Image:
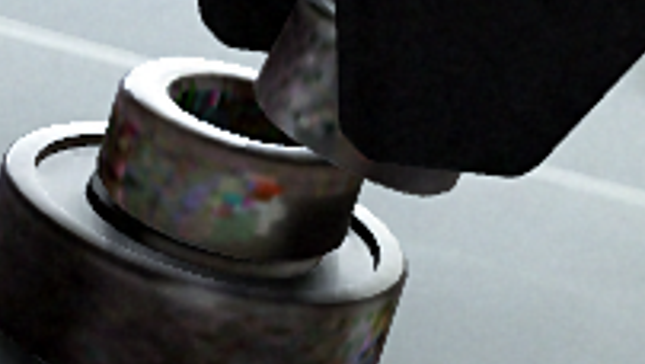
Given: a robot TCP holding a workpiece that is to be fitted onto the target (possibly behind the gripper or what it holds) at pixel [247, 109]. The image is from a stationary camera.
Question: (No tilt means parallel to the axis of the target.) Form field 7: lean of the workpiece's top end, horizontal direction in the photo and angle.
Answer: Right, 10.3°

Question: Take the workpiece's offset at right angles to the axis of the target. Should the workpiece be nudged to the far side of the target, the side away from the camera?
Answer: Yes

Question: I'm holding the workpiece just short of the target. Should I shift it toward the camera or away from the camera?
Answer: I should shift it away from the camera.

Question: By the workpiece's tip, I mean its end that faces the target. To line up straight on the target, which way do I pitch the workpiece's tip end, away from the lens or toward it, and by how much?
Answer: Away from the lens, 5.4°

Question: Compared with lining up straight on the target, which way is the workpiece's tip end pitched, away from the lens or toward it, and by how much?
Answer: Toward the lens, 5.4°

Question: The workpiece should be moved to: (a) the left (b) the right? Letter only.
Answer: a

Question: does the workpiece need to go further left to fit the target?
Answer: yes
